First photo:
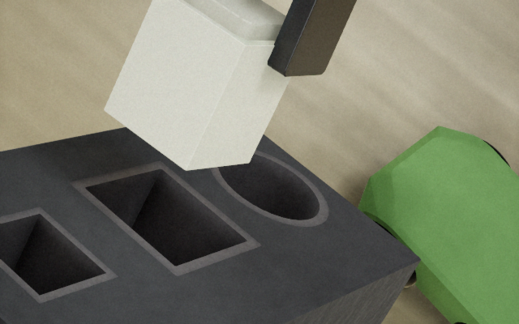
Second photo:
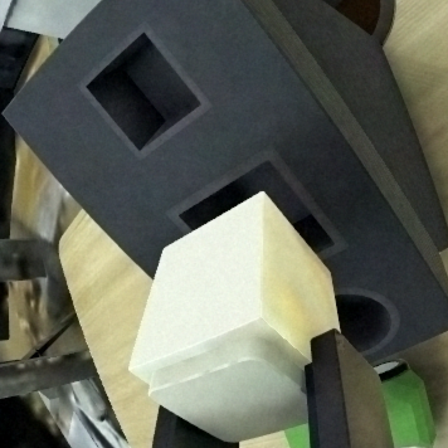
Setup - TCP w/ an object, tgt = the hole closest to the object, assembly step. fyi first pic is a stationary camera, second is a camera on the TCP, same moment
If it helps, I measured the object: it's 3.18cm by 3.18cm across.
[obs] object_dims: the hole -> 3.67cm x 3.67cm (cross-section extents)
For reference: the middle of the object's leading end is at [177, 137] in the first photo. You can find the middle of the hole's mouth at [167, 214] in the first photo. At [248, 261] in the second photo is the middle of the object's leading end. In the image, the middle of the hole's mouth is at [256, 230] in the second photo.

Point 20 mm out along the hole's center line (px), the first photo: [196, 159]
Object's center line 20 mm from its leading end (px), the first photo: [206, 75]
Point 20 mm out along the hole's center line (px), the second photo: [247, 271]
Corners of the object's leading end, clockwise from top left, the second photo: [163, 247], [263, 189], [331, 272], [236, 316]
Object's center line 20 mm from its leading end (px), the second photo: [244, 319]
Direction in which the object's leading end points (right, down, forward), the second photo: [0.00, -0.47, 0.88]
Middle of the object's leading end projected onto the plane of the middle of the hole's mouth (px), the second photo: [259, 209]
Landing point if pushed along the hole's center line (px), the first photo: [142, 206]
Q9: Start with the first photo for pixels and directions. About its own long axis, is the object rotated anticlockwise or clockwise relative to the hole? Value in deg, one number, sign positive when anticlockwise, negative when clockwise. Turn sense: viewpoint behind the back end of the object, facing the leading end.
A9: -2
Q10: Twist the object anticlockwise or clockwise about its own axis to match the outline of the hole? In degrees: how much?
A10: Anticlockwise, 2°
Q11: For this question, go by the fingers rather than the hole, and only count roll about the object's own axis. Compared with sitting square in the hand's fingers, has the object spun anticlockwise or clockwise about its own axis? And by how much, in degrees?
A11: 0°
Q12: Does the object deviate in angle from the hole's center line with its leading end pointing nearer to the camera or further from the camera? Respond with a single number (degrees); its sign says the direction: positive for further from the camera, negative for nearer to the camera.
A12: -6
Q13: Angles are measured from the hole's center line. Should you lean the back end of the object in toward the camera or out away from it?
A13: toward
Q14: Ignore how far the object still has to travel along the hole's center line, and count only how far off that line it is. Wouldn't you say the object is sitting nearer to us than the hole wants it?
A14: Yes
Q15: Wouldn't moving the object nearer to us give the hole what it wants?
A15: No
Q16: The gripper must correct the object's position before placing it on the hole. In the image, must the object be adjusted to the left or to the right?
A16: To the right
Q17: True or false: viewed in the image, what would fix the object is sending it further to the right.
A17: True
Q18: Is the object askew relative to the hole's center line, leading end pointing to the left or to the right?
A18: Right
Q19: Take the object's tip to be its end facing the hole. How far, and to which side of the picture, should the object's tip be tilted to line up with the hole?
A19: 2° to the left
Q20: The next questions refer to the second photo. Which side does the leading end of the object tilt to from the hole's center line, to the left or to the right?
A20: Left
